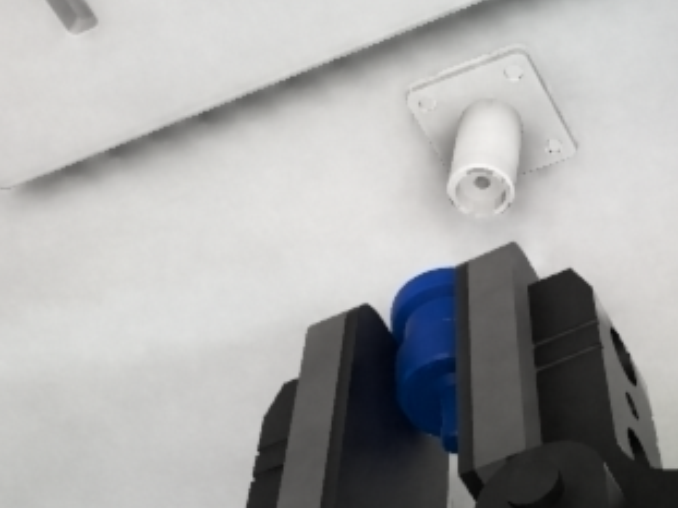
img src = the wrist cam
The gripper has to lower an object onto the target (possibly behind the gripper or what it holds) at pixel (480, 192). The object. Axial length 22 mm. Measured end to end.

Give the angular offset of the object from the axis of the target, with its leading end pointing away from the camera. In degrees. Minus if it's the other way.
1
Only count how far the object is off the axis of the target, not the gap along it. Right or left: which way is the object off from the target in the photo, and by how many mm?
Left, 1.2 mm
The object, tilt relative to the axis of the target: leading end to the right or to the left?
Left
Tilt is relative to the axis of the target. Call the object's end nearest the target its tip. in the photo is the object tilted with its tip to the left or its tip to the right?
left
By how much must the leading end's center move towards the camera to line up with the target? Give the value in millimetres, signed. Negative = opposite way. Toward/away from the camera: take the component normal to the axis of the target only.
4.5
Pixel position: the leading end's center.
(451, 311)
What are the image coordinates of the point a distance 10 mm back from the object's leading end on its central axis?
(454, 369)
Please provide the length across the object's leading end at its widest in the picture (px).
122 px
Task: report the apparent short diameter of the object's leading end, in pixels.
92 px
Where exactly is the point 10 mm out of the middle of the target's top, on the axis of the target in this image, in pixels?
(472, 242)
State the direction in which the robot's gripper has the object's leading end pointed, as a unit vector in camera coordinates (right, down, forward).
[0.02, -0.60, 0.80]
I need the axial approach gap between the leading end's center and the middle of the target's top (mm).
17.8 mm
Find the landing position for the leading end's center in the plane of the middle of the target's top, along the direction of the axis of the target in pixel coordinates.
(466, 219)
